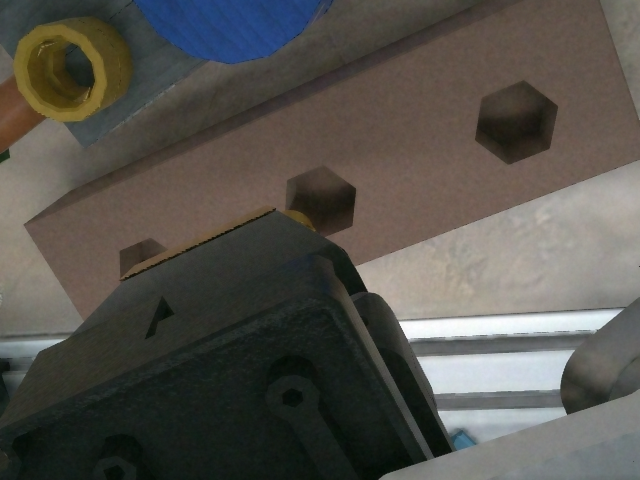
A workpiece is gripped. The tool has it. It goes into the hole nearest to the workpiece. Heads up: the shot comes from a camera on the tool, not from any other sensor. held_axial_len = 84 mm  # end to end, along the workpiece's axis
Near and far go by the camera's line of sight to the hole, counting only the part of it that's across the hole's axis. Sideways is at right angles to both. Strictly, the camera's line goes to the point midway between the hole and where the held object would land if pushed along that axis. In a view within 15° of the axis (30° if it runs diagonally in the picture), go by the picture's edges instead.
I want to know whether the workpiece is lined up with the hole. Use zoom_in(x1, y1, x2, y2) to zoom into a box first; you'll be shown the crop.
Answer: zoom_in(220, 90, 400, 270)
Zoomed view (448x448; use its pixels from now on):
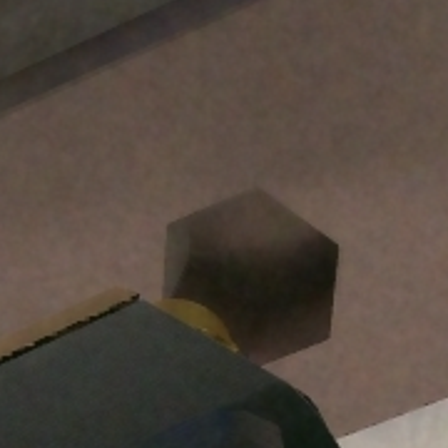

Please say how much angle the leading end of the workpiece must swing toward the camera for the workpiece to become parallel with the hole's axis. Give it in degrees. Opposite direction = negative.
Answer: -1

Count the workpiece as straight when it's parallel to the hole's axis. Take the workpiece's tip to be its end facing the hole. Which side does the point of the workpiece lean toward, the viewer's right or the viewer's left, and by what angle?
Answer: The viewer's left, 8°

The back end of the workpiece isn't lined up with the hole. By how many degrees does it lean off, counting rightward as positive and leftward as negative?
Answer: +8°

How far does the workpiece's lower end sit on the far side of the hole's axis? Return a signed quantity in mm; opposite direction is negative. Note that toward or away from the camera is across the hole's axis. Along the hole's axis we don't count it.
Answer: -2
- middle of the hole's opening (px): (248,282)
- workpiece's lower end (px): (175,345)
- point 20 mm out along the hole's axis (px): (229,330)
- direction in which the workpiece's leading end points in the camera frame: [0.01, -0.43, 0.90]
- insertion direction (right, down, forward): [0.13, -0.38, 0.92]
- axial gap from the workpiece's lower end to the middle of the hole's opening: 36 mm
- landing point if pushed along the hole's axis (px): (216,255)
